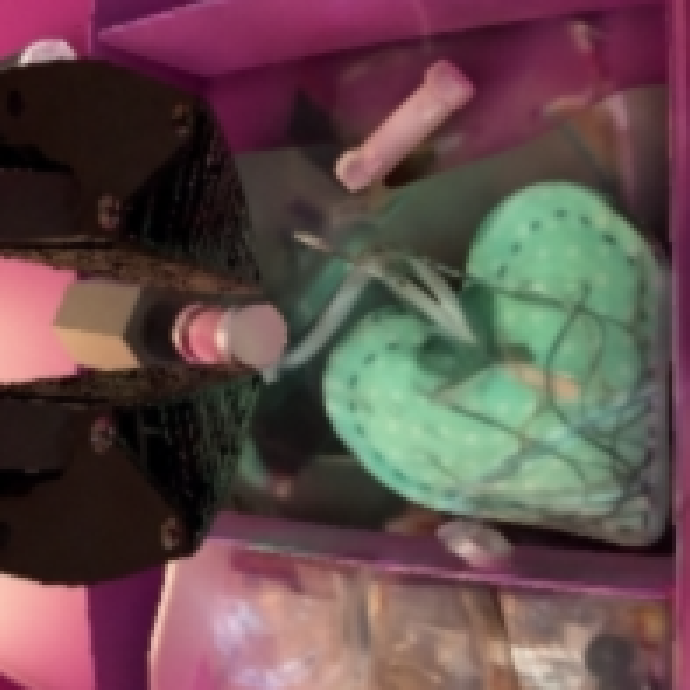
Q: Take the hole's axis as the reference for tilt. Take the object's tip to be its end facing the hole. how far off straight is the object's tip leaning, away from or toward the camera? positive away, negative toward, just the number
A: +16°
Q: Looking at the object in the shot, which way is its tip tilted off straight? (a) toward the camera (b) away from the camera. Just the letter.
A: b
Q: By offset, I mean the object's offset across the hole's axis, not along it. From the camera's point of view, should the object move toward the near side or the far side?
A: Toward the far side.
